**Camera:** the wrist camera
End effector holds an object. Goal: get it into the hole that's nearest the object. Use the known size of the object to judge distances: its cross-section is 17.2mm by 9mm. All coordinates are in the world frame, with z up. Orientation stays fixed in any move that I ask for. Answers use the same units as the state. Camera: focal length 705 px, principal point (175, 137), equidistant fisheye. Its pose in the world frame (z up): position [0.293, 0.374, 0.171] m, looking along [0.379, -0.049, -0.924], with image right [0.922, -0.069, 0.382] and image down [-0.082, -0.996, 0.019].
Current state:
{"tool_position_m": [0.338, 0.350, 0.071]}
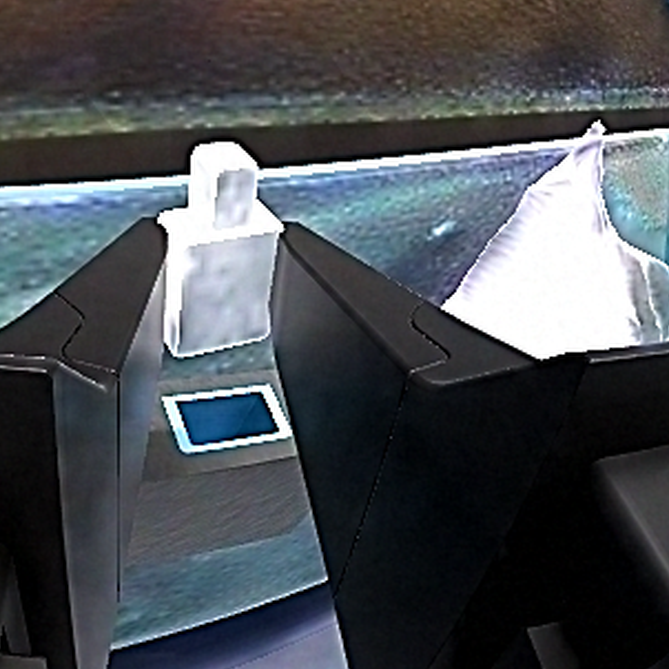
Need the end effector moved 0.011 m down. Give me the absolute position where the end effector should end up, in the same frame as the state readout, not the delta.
[0.338, 0.350, 0.060]
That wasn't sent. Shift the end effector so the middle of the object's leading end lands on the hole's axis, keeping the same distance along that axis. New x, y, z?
[0.346, 0.347, 0.074]
